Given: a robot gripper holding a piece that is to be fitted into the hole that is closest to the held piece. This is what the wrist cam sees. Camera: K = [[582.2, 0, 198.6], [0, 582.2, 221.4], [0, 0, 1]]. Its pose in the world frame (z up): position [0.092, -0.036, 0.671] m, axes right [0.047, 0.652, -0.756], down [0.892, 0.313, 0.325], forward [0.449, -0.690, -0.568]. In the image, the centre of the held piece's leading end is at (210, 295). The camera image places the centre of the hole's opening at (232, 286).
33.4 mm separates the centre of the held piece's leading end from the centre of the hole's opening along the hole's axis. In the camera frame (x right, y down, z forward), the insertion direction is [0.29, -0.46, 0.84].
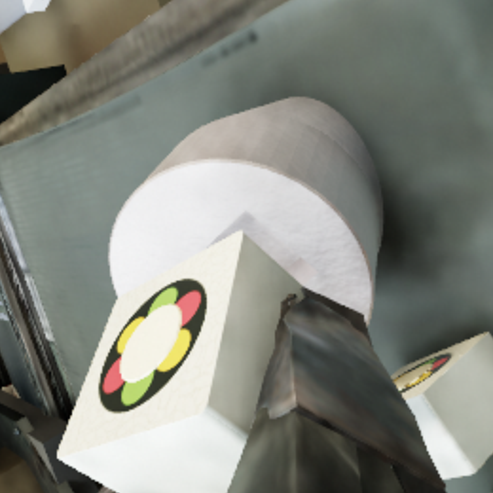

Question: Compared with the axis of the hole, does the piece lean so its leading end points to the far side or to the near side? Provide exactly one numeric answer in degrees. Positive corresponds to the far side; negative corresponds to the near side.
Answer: -13
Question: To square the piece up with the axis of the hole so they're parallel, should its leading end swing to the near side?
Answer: no
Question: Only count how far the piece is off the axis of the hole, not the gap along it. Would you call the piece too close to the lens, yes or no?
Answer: Yes
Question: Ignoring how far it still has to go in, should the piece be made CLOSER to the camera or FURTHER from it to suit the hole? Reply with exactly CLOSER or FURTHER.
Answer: FURTHER
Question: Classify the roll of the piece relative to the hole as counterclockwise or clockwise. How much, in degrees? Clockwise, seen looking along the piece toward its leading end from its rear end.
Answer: clockwise, 11°
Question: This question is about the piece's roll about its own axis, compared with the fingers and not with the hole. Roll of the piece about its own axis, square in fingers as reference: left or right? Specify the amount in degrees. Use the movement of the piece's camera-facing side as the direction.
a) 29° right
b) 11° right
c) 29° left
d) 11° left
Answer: b
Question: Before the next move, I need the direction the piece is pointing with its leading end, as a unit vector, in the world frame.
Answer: [-0.28, -0.57, -0.77]
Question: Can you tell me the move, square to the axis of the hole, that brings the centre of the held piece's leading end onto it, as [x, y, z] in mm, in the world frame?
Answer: [20.3, -3.7, 1.9]
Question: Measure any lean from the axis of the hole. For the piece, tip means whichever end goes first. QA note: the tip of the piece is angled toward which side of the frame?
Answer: Left
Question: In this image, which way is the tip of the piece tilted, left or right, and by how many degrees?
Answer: Left, 9 degrees
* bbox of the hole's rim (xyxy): [156, 209, 319, 352]
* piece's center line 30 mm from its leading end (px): (178, 428)
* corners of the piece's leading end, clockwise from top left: (117, 297), (243, 227), (316, 293), (185, 348)
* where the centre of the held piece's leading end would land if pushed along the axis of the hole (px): (246, 222)
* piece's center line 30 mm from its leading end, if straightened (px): (161, 396)
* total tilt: 16°
